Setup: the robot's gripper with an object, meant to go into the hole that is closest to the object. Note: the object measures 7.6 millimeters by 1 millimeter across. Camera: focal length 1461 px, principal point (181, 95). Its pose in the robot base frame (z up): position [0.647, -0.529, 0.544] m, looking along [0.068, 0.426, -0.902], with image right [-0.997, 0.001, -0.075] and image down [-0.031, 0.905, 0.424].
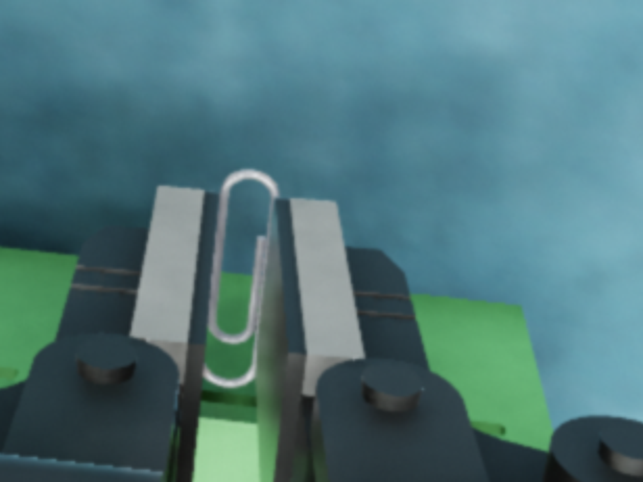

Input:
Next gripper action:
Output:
Turn the object 5° counterclockwise, as seen from its tail end. Then slide it straight in.

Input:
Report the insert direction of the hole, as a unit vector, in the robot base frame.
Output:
[0.09, 1.00, 0.00]

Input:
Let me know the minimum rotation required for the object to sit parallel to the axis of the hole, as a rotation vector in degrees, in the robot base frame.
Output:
[0, 0, -1]

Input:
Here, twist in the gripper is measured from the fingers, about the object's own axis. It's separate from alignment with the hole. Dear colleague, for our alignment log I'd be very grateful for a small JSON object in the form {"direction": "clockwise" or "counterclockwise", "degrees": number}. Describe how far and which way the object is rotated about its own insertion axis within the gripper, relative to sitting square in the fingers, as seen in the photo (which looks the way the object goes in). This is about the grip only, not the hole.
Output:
{"direction": "clockwise", "degrees": 6}

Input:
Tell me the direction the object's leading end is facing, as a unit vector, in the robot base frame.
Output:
[0.08, 1.00, -0.01]
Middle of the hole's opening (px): (223, 397)
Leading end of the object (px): (224, 386)
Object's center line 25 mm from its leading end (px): (244, 201)
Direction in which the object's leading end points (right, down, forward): [-0.07, 0.90, 0.44]
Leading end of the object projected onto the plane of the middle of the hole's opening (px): (223, 396)
